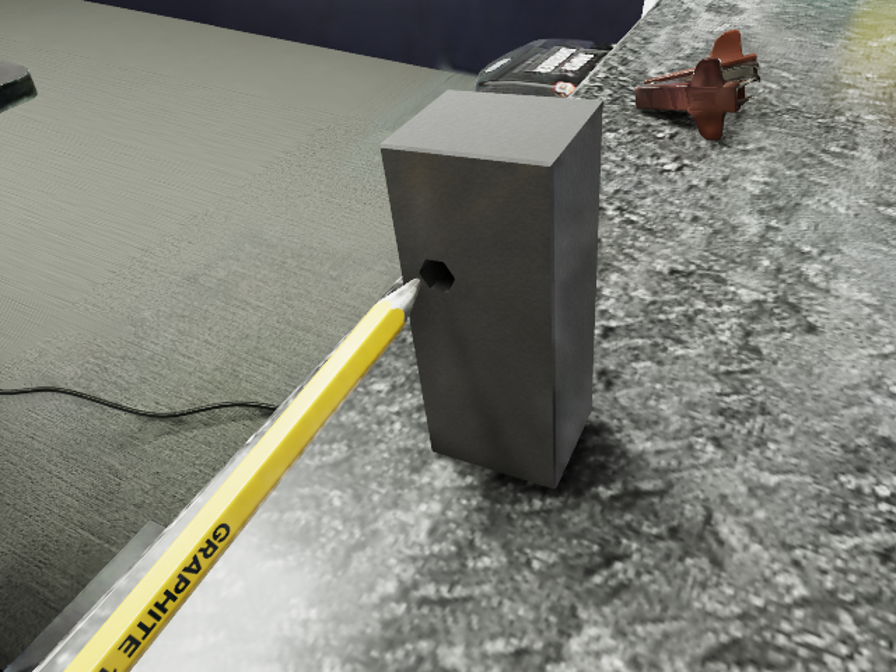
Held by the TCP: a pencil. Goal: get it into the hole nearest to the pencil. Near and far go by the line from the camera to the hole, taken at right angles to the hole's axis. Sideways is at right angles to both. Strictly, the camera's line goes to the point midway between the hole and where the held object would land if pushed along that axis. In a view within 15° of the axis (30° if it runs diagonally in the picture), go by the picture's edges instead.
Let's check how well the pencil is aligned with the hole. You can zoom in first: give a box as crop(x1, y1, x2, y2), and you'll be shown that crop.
crop(320, 240, 480, 400)
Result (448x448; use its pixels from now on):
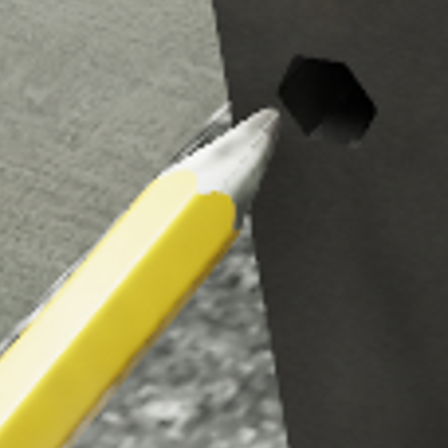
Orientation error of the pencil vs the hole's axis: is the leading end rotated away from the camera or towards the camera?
Towards
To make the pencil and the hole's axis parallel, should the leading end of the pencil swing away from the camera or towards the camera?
Away
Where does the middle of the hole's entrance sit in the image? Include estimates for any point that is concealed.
[326, 101]
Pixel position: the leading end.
[275, 114]
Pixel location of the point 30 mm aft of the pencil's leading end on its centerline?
[35, 403]
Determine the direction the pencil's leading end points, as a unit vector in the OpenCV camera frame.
[0.50, -0.68, 0.53]
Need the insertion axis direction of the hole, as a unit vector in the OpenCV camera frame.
[0.44, -0.59, 0.67]
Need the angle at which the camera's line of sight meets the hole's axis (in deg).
44°
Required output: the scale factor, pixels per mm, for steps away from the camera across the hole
9.5
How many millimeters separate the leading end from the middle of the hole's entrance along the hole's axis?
4.2 mm
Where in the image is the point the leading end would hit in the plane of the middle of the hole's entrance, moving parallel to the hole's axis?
[301, 85]
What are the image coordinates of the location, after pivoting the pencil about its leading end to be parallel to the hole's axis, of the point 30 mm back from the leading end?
[53, 366]
